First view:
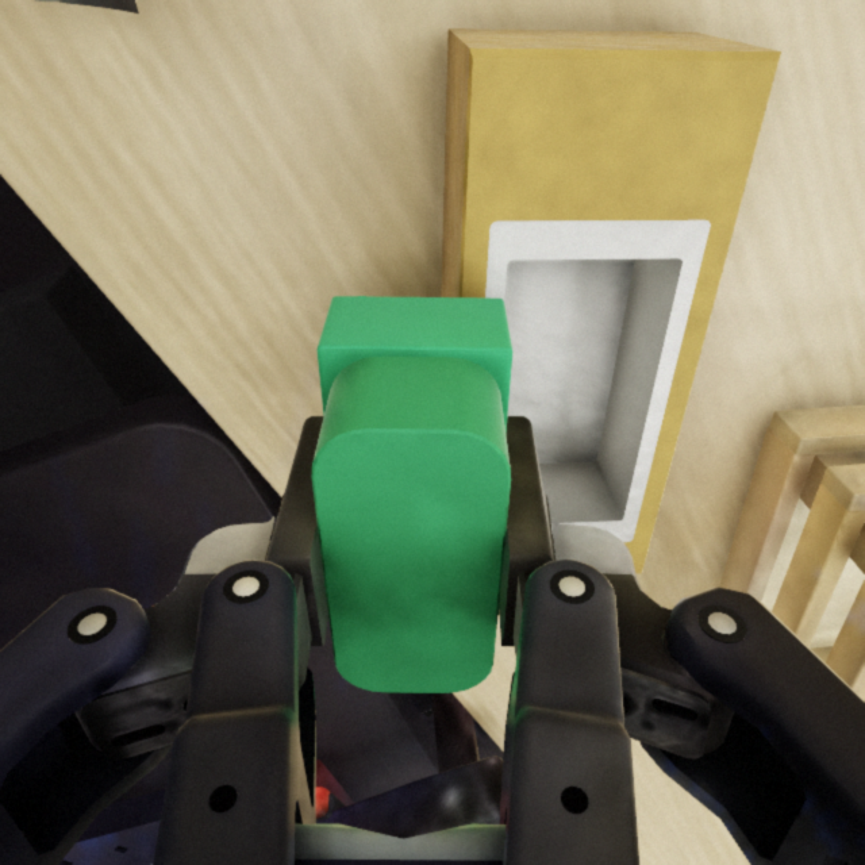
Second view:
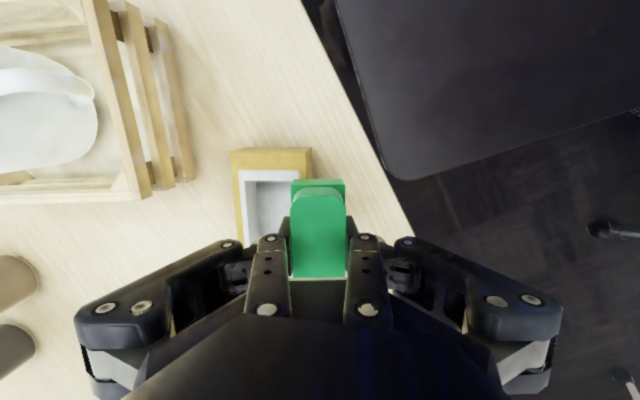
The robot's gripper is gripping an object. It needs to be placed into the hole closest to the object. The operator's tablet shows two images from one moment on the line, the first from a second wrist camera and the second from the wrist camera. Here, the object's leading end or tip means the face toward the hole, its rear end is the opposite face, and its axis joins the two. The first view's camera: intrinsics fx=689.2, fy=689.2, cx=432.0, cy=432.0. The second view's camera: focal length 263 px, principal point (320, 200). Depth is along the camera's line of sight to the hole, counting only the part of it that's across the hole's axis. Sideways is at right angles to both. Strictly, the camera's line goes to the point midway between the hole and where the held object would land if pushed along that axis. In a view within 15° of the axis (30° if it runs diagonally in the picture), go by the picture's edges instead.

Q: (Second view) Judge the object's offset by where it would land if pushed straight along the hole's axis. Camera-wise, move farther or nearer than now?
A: Farther
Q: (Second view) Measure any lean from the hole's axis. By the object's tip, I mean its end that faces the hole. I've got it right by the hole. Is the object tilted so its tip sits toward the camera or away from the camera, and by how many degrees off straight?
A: Tip away from the camera, 3°
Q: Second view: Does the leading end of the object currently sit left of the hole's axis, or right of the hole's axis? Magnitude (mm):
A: right, 28.6 mm
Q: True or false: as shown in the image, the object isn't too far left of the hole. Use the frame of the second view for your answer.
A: True
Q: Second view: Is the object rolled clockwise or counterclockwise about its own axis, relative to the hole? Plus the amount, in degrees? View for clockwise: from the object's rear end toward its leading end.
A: counterclockwise, 1°
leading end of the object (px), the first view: (418, 438)
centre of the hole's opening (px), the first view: (573, 407)
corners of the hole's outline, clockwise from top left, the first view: (507, 260), (683, 258), (623, 520), (485, 525)
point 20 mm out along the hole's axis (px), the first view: (599, 465)
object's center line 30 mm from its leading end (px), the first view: (414, 543)
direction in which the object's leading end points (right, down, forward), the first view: [0.01, -0.59, 0.81]
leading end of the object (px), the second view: (318, 225)
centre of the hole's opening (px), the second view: (271, 227)
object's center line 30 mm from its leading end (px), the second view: (318, 244)
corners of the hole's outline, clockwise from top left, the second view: (244, 180), (293, 181), (296, 269), (251, 267)
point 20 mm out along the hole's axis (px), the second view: (263, 239)
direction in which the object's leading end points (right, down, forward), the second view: [-0.01, -0.25, 0.97]
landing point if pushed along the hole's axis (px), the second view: (318, 223)
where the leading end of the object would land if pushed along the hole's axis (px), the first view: (417, 426)
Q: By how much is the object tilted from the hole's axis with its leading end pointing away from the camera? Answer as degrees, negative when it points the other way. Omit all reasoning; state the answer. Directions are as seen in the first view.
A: 0
